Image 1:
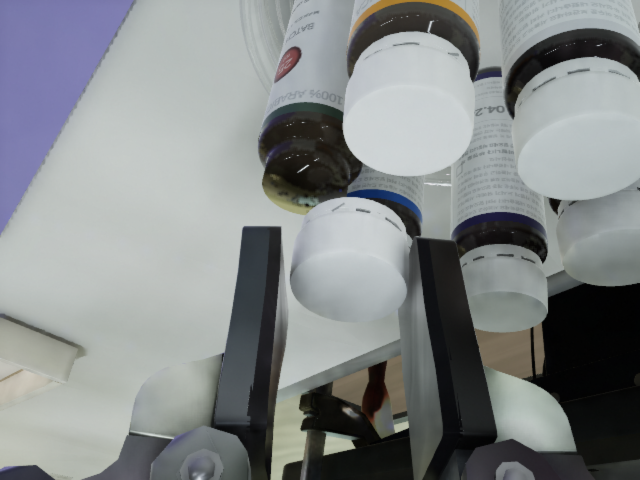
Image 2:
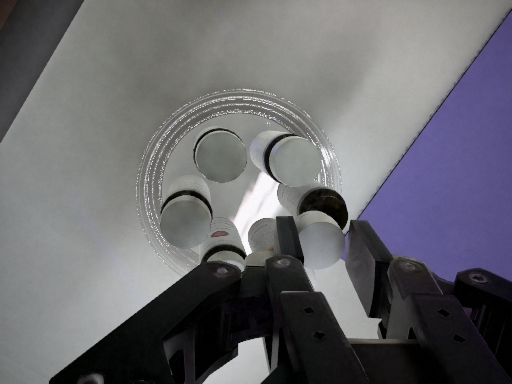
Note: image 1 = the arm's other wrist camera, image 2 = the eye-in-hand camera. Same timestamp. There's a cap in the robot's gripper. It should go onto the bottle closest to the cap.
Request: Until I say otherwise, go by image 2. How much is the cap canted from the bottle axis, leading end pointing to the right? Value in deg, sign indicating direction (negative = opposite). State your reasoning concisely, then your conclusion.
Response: Leading end at (311, 233)
10 mm back along its center line: (317, 242)
If it were straight, that would be at (318, 239)
The difference has a component of 0.5 px to the left
At about 2.4 px/mm, that's 0.5 / 2.4 = 0.2 mm
Its rear end leans asin(0.2 / 10) = 1° that way, so its leading end points to the right
=> 1
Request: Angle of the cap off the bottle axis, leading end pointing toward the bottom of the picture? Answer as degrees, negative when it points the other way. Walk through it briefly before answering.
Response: Leading end at (311, 233)
10 mm back along its center line: (317, 242)
If it were straight, that would be at (318, 239)
The difference has a component of 3.2 px toward the bottom of the picture
At about 2.39 px/mm, that's 3.2 / 2.39 = 1.3 mm
Its rear end leans asin(1.3 / 10) = 7° that way, so its leading end points toward the top of the picture
=> -7
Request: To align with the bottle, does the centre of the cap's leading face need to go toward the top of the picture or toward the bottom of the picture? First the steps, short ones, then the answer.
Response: Leading end at (311, 233), bottle at (329, 217)
Gap along the axis ≈ 12.5 mm
Pushed straight on, it lands at (304, 225)
Its miss has a component of 7.8 px toward the bottom of the picture
Scale that way ≈ 2.13 px/mm
Offset = 7.8 / 2.13 = 3.7 mm
=> up
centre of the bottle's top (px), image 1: (304, 189)
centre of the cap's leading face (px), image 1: (353, 234)
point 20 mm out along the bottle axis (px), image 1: (288, 269)
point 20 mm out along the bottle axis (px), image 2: (343, 228)
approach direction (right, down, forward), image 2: [-0.13, -0.17, 0.98]
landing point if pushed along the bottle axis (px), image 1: (359, 185)
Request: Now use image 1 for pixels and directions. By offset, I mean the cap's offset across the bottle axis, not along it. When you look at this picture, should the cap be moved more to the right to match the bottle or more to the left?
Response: left
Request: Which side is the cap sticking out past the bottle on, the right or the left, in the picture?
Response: right
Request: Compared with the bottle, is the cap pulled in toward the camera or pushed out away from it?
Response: Pulled in
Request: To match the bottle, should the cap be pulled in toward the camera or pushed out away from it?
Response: Pushed out
